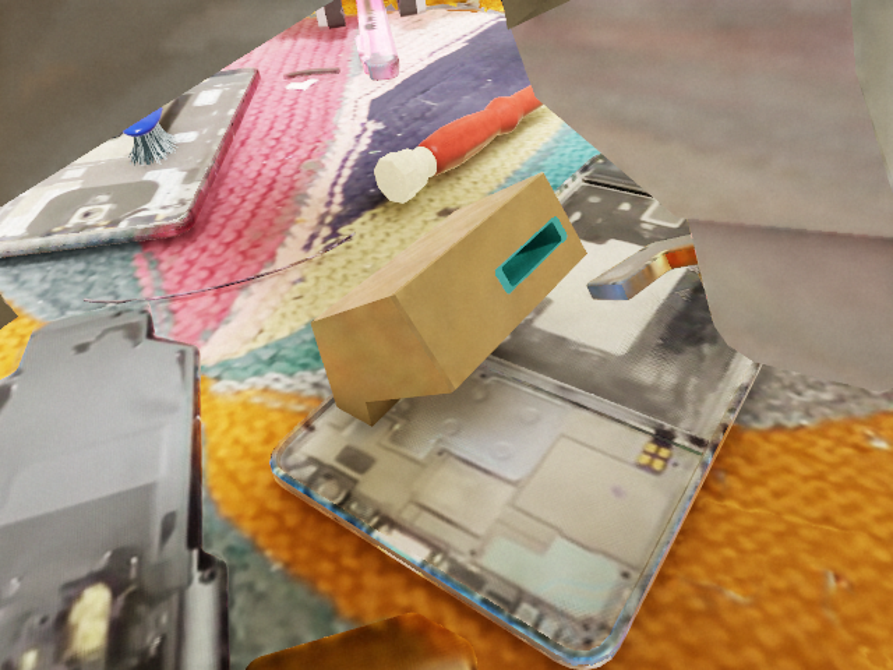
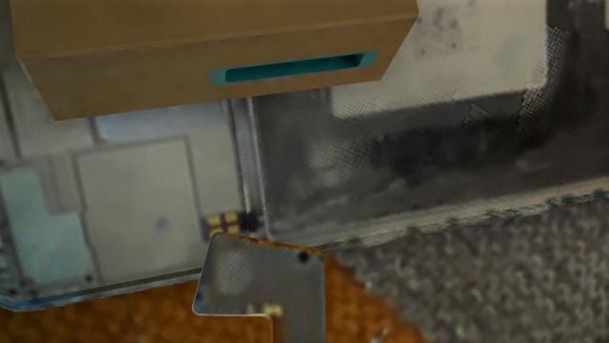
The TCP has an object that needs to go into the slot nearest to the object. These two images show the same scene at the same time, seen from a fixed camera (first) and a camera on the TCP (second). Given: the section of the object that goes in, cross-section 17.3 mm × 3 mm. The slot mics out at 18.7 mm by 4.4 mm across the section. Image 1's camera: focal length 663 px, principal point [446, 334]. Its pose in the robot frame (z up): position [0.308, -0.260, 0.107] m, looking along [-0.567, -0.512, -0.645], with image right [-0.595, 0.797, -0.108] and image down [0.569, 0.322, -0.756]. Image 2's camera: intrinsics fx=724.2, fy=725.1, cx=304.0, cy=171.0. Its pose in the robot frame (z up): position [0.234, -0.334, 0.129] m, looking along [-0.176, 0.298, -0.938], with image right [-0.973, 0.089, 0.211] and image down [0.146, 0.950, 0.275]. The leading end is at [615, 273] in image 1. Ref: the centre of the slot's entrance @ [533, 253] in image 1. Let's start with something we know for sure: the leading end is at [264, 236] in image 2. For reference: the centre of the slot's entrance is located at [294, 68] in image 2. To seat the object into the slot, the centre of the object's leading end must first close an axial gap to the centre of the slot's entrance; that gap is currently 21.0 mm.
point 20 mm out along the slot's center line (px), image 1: [616, 226]
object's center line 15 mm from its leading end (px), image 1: [686, 261]
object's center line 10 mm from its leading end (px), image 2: [261, 313]
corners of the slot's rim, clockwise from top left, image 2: [226, 69], [365, 53], [358, 66], [225, 83]
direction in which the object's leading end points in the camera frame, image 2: [0.02, -0.95, 0.31]
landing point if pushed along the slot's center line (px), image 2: [238, 90]
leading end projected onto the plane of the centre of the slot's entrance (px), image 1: [526, 296]

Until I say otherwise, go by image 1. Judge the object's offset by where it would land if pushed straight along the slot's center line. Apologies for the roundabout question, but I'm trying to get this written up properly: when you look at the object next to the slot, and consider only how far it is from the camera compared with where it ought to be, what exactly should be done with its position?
Move it farther from the camera

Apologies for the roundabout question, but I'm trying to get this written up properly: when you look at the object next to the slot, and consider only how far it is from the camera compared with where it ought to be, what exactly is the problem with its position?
It's too close to the camera

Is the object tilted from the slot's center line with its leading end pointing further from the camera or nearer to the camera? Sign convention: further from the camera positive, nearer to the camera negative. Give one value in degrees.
+12

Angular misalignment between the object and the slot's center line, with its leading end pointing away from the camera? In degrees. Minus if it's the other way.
+12

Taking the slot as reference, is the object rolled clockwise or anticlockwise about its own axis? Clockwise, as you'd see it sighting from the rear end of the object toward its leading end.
clockwise

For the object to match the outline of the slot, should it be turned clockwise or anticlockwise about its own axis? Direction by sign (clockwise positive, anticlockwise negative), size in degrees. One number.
-6

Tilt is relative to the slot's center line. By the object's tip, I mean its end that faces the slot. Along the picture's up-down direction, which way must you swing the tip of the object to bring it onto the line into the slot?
Downward

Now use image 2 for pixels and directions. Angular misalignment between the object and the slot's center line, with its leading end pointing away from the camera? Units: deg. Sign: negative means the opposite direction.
+4

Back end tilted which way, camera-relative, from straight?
Toward the camera.
